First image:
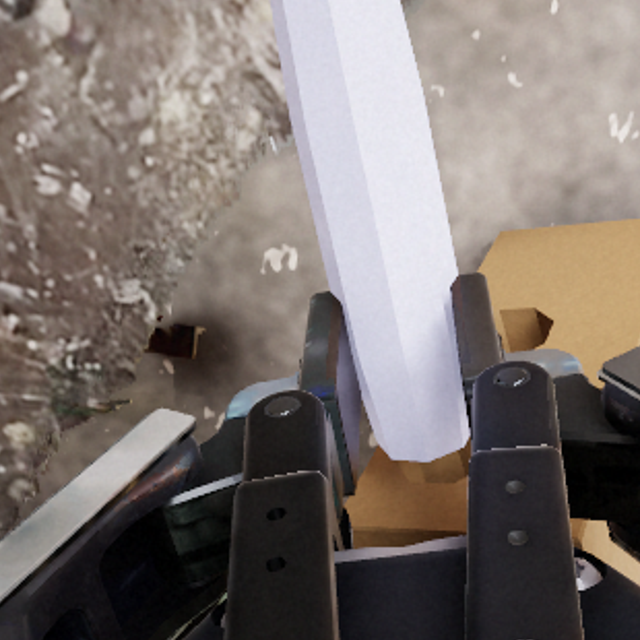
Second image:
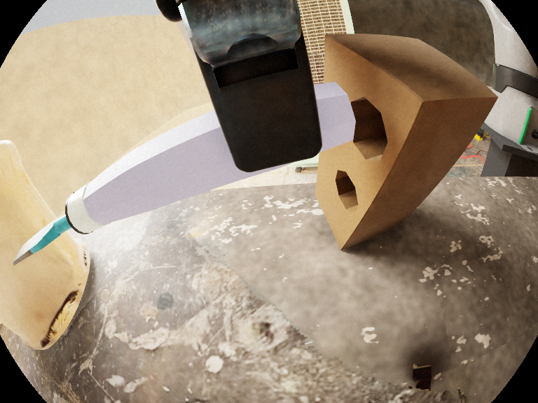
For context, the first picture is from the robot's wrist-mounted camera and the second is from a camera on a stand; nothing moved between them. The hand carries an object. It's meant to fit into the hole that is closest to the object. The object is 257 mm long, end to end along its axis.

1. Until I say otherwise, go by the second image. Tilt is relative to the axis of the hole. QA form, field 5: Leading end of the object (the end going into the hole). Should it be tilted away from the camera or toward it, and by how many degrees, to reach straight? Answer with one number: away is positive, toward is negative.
6°
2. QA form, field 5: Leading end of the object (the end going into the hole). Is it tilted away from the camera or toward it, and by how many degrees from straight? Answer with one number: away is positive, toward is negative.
-6°
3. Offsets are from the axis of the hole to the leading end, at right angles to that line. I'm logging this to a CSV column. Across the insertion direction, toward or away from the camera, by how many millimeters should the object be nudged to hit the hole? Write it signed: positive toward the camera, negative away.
-6
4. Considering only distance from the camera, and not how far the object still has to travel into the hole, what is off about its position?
It is too close to the camera
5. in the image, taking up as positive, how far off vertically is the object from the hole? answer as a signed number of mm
+8 mm
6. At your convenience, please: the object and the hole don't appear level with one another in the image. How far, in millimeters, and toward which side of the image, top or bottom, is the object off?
Toward the top, 8 mm
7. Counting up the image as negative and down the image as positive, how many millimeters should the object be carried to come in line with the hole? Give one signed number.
+8 mm
